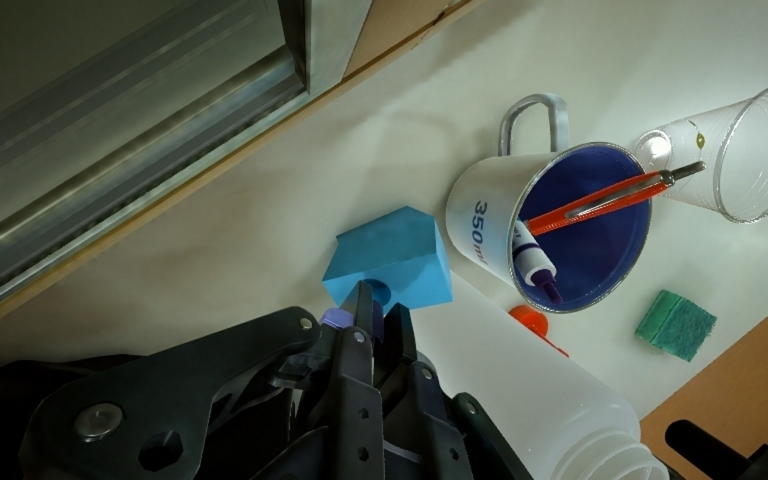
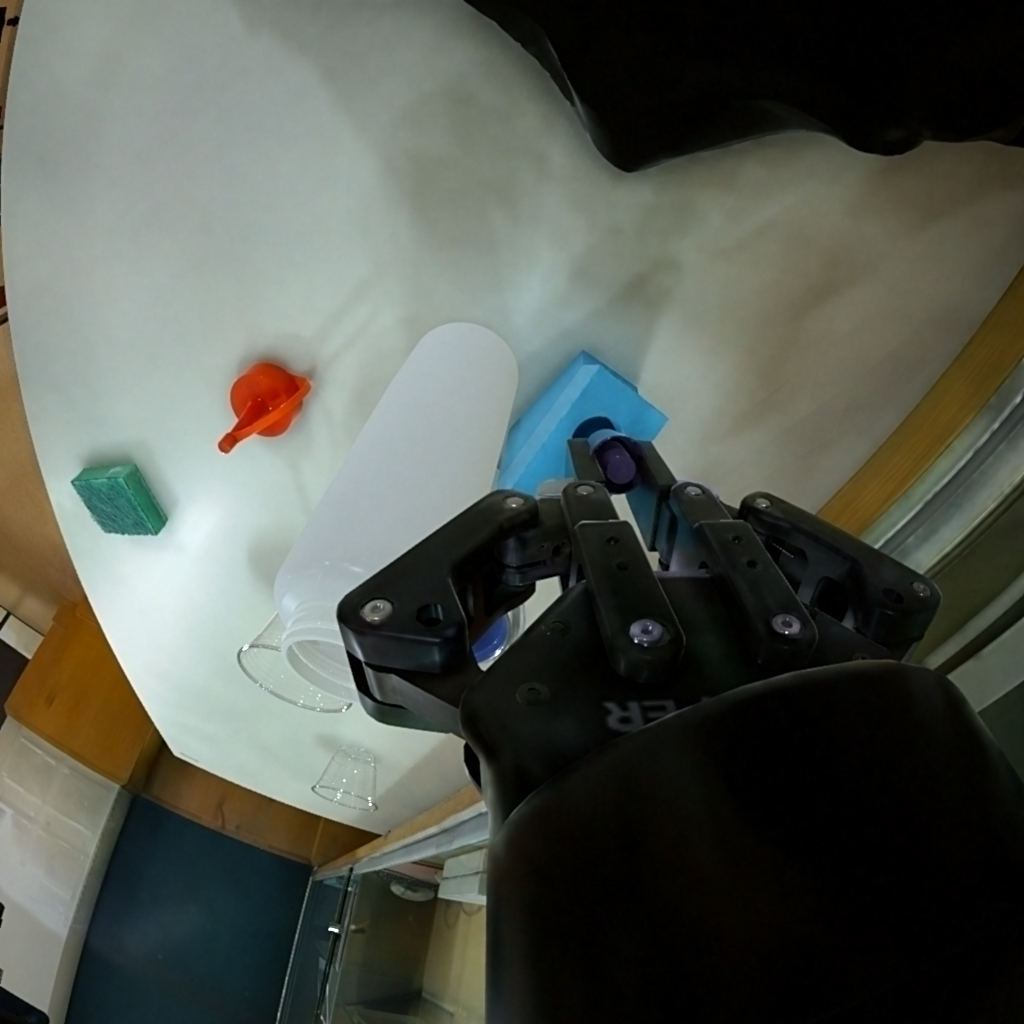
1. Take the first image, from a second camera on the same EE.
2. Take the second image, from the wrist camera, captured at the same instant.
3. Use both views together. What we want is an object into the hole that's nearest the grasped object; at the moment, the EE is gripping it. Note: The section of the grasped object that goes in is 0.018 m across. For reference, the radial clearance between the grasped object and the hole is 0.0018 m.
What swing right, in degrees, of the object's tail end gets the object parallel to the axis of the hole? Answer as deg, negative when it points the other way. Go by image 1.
-3
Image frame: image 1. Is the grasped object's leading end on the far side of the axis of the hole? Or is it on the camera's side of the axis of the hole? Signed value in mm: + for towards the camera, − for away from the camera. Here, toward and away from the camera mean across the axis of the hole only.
0.1
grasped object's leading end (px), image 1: (368, 309)
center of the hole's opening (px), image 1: (372, 293)
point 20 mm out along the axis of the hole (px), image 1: (366, 321)
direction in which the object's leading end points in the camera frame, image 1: [0.07, -0.51, 0.86]
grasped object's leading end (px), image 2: (605, 450)
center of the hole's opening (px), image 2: (599, 445)
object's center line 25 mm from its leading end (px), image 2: (619, 467)
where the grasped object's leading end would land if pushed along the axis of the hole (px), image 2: (598, 445)
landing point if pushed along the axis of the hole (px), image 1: (372, 293)
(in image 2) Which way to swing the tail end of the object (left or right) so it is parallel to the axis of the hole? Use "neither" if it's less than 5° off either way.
neither
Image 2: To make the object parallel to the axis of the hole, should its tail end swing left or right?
right
